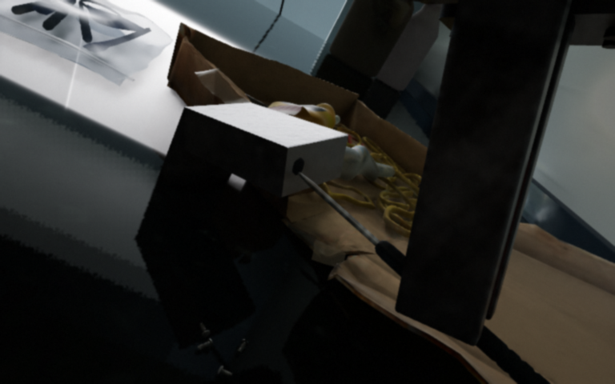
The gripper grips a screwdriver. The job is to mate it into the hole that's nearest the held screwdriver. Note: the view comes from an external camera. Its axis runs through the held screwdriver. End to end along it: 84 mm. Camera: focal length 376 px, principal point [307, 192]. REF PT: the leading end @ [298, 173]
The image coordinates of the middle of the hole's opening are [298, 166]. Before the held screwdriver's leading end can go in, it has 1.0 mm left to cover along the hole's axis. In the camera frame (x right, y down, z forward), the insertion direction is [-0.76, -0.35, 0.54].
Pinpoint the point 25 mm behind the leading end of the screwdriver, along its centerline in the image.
[359, 227]

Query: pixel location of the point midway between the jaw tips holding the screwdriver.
[446, 309]

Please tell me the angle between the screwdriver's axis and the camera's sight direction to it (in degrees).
61

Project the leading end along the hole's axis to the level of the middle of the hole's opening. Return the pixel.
[296, 172]

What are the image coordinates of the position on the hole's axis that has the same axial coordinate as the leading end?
[300, 167]

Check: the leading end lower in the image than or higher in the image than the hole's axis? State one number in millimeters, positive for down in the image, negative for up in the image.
1.7

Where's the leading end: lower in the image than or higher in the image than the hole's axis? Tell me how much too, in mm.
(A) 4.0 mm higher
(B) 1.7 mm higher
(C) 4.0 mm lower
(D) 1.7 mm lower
D

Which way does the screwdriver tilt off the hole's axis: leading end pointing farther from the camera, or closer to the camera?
closer

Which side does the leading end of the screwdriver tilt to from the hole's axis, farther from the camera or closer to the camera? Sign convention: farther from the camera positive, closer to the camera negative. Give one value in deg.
-5
